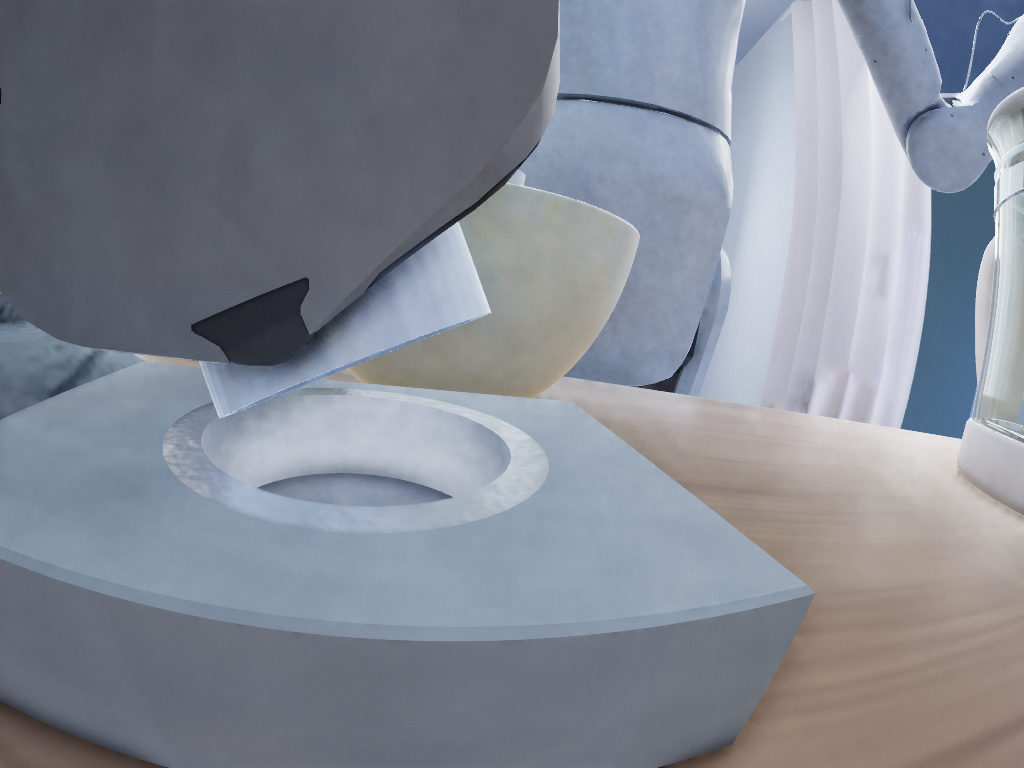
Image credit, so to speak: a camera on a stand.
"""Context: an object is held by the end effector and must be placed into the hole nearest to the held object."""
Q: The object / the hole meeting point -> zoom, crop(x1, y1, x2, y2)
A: crop(50, 180, 580, 710)
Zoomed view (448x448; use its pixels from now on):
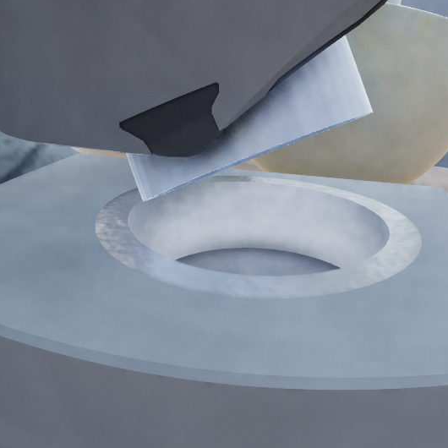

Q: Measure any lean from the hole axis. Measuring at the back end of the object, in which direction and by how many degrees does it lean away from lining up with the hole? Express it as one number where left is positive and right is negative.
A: +25°

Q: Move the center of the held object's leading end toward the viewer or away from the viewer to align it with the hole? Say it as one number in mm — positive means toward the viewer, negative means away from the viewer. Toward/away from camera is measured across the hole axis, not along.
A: -0.1

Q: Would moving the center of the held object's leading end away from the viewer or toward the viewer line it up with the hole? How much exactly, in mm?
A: away, 0.1 mm

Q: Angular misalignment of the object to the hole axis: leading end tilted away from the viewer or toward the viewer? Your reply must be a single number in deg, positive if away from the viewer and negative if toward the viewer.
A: -11

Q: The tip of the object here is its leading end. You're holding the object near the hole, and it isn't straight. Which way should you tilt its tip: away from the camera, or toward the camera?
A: away
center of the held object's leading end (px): (257, 155)
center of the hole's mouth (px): (259, 215)
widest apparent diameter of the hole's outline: 262 px
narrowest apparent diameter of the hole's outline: 93 px
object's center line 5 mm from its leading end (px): (246, 124)
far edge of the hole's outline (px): (260, 182)
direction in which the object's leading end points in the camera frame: [0.33, 0.93, 0.14]
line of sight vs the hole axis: 71°
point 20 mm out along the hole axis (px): (270, 83)
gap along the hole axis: 9.3 mm
